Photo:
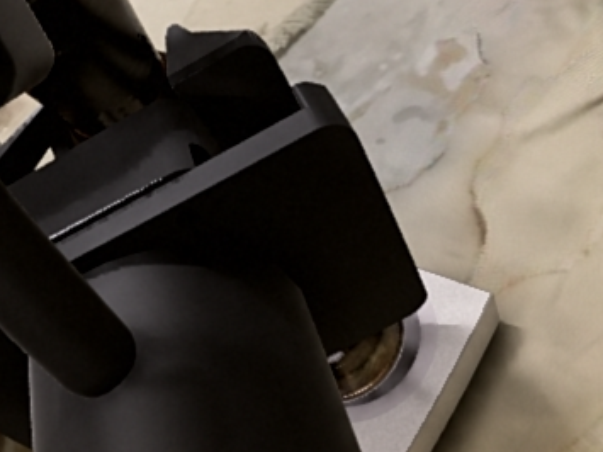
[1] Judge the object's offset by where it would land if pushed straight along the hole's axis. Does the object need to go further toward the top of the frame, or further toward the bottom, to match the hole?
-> Further toward the top
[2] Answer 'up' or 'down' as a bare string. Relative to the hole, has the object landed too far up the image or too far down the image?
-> down
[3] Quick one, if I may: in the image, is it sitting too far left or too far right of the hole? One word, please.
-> left
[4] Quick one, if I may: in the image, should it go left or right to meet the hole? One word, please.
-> right
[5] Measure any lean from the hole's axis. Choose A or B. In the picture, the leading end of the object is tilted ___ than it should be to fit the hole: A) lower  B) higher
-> B
